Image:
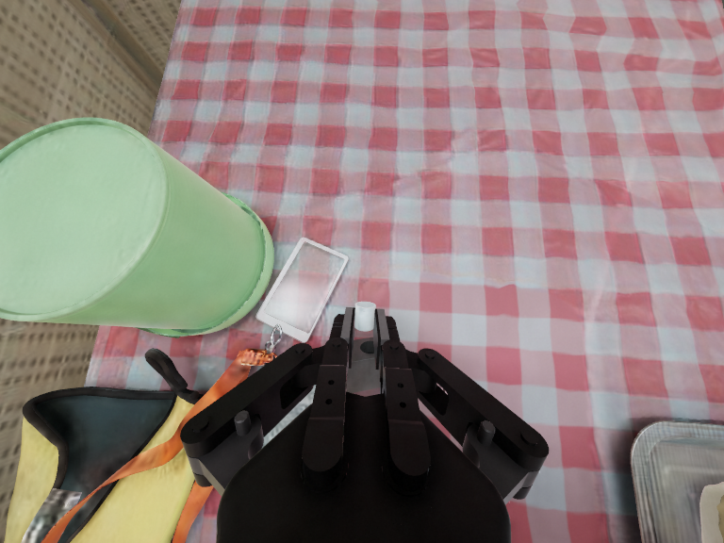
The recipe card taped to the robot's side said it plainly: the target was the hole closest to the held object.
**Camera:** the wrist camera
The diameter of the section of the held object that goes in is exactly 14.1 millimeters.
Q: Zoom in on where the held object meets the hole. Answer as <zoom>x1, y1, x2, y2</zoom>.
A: <zoom>310, 300, 410, 400</zoom>
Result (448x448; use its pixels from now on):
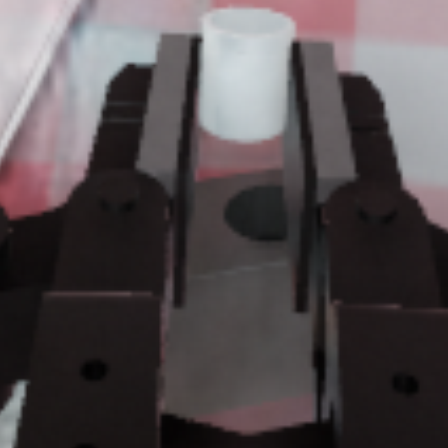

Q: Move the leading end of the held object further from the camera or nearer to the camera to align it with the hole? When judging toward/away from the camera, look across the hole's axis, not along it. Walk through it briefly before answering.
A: Leading end at (242, 125), hole at (270, 211)
Gap along the axis ≈ 18.3 mm
Pushed straight in, it lands at (247, 221)
Its miss has a component of 9.1 px nearer to the camera
Scale that way ≈ 3.74 px/mm
Offset = 9.1 / 3.74 = 2.4 mm
=> Further

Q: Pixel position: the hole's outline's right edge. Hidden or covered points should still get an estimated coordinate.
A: (316, 209)

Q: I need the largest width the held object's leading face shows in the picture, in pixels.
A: 87

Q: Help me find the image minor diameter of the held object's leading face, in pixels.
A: 36

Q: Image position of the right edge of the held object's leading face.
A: (285, 127)

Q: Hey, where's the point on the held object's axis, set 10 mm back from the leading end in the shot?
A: (245, 66)

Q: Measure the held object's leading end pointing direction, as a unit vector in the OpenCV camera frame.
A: [-0.05, 0.98, 0.19]
